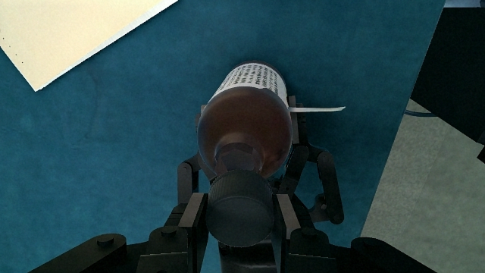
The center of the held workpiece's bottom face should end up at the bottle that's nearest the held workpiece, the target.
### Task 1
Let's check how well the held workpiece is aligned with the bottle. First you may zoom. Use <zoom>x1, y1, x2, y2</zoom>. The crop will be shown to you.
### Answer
<zoom>180, 130, 300, 250</zoom>
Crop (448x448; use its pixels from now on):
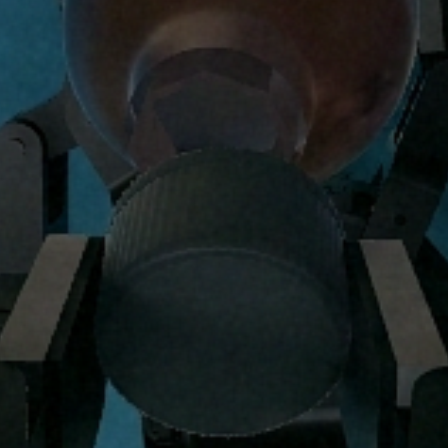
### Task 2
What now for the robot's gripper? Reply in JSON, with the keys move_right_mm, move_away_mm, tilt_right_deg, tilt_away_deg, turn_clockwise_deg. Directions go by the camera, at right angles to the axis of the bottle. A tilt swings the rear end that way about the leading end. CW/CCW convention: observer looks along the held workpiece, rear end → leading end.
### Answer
{"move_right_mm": -4.3, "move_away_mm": 0.0, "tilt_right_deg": -5, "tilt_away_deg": -6, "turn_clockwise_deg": 0}
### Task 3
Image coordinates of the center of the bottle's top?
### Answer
[211, 148]
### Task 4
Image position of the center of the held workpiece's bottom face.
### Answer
[225, 244]
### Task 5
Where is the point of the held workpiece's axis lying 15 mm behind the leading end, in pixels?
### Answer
[222, 324]
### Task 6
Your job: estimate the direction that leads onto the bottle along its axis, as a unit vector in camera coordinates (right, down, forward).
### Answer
[0.08, -0.35, 0.93]
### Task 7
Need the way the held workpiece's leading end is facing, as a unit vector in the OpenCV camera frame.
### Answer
[0.02, -0.46, 0.89]
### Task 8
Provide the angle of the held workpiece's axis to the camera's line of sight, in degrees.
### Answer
37 deg
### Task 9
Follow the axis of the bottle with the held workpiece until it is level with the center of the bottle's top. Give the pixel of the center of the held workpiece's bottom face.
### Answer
[241, 153]
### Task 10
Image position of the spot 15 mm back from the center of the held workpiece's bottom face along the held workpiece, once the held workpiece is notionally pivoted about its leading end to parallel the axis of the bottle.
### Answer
[214, 311]
